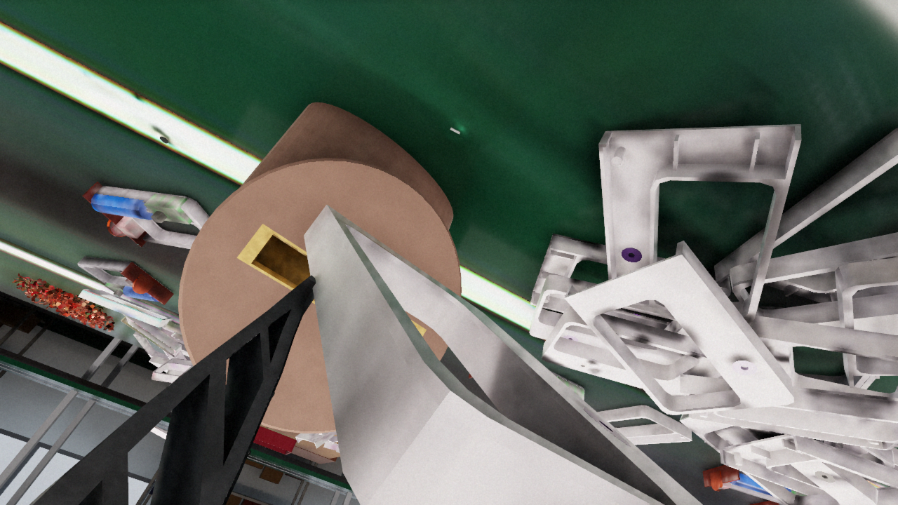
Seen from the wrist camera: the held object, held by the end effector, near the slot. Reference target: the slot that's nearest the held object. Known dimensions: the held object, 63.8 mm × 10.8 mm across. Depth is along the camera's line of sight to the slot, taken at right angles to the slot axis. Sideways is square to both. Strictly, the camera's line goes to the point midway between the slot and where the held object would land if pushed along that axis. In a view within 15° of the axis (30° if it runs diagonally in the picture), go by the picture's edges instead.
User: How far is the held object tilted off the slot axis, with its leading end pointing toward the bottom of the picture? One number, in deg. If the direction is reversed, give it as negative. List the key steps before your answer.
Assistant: Leading end at x=403, y=278
50 mm back along its center line: x=465, y=351
If it were straight, that would be at x=491, y=308
The difference has a component of 50.0 px toward the bottom of the picture
At about 4.92 px/mm, that's 50.0 / 4.92 = 10.2 mm
Its tail end leans asin(10.2 / 50) = 12° that way, so its leading end points toward the top of the picture
=> -12
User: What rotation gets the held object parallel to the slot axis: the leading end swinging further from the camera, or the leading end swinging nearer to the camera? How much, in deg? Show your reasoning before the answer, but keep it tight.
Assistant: If it were straight, the held object would be seen about 23° from end-on
It's seen about 23° from end-on
Its tail end leans 23 - 23 = 0°
=> 0°
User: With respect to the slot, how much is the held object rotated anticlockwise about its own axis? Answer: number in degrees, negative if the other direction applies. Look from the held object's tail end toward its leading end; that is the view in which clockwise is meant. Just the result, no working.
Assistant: 1
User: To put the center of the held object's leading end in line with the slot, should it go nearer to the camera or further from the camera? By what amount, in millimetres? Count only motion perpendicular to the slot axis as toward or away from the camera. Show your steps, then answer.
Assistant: Leading end at x=403, y=278, slot at x=342, y=297
Gap along the axis ≈ 30.7 mm
Pushed straight in, it lands at x=373, y=267
Its miss has a component of 13.1 px further from the camera
Scale that way ≈ 2.58 px/mm
Offset = 13.1 / 2.58 = 5.1 mm
=> nearer, 5.1 mm
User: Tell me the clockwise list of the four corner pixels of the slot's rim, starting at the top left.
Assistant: x=273, y=233, x=417, y=326, x=400, y=352, x=251, y=263
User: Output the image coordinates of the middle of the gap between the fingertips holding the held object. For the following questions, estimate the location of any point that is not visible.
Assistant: x=459, y=337
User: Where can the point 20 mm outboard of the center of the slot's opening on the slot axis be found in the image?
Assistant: x=356, y=308
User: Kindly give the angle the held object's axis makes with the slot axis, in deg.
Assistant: 12°
